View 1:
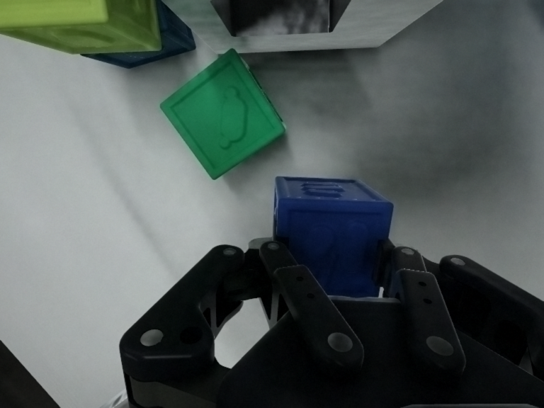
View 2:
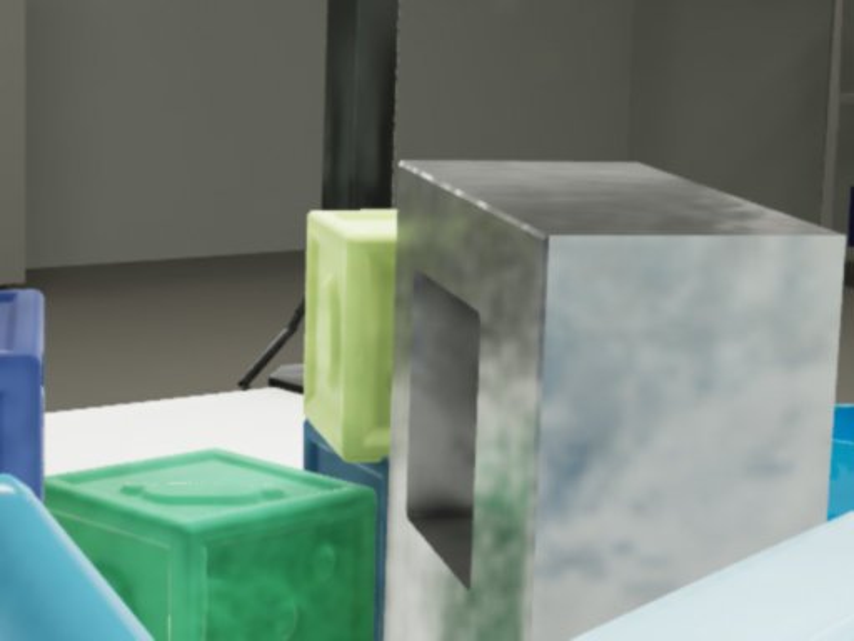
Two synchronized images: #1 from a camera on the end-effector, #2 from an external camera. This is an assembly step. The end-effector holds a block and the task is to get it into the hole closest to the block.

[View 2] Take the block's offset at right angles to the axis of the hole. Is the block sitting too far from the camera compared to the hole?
No

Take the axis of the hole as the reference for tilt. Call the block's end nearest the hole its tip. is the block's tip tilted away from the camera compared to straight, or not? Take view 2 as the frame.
no

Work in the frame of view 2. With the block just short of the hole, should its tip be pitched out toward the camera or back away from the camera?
Back away from the camera

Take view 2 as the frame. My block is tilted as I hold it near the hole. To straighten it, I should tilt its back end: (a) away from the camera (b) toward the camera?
b

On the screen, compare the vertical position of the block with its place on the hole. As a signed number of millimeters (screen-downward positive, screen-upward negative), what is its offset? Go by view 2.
+6 mm

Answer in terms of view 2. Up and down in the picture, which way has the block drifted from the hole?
Down
